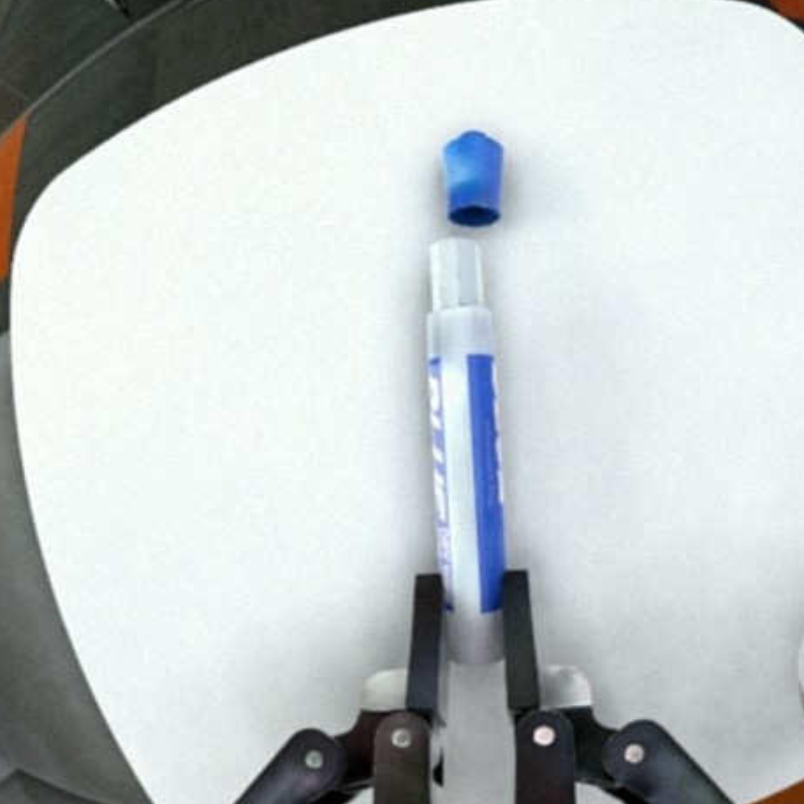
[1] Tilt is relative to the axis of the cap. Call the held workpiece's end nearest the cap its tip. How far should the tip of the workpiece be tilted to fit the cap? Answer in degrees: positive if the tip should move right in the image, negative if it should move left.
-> +3°
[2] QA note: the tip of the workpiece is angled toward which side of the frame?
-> Left
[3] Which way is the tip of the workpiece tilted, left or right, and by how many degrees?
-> Left, 3 degrees
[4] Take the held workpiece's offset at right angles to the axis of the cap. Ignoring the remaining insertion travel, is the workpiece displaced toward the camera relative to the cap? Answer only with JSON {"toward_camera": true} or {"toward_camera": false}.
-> {"toward_camera": true}
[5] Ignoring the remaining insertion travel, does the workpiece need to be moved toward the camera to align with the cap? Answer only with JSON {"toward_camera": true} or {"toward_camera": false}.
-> {"toward_camera": false}
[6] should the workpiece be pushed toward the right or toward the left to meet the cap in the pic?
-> toward the right
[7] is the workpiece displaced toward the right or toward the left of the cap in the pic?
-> toward the left
